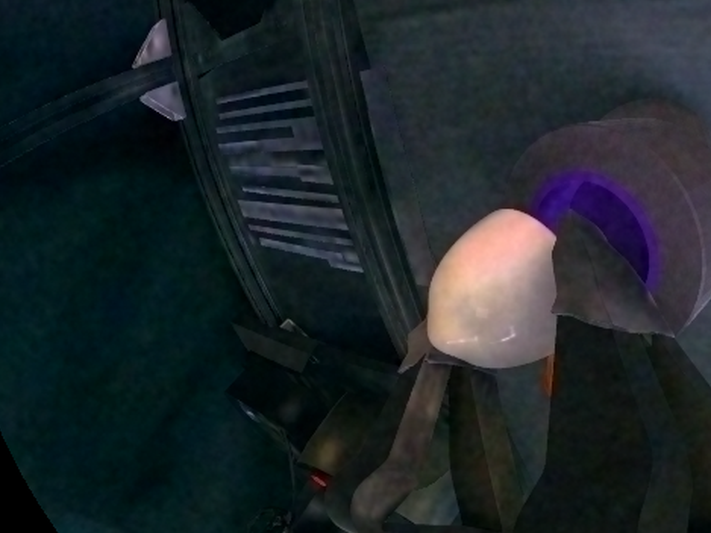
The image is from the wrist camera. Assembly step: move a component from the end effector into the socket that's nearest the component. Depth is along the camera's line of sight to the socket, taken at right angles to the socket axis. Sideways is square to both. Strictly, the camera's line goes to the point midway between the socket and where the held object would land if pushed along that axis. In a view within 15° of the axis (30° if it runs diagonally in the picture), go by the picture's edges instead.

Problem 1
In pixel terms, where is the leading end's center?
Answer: [532, 276]
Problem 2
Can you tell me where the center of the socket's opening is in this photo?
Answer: [586, 249]
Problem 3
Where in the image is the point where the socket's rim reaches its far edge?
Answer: [542, 271]
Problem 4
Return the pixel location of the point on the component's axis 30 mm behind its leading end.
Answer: [437, 336]
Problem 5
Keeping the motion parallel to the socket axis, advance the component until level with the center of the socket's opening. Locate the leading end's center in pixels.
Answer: [575, 255]
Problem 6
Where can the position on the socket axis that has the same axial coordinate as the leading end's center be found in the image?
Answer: [543, 271]
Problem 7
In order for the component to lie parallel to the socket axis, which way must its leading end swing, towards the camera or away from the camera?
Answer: Away
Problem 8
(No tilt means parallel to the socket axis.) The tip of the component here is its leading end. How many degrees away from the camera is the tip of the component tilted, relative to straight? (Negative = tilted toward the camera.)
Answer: -8°
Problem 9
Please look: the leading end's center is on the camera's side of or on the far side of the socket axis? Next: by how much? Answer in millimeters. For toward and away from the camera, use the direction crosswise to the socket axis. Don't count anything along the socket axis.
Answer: Far side, 4.6 mm
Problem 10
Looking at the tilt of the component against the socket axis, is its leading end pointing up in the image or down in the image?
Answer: Up
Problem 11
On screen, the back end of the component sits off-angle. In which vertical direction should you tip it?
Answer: Up
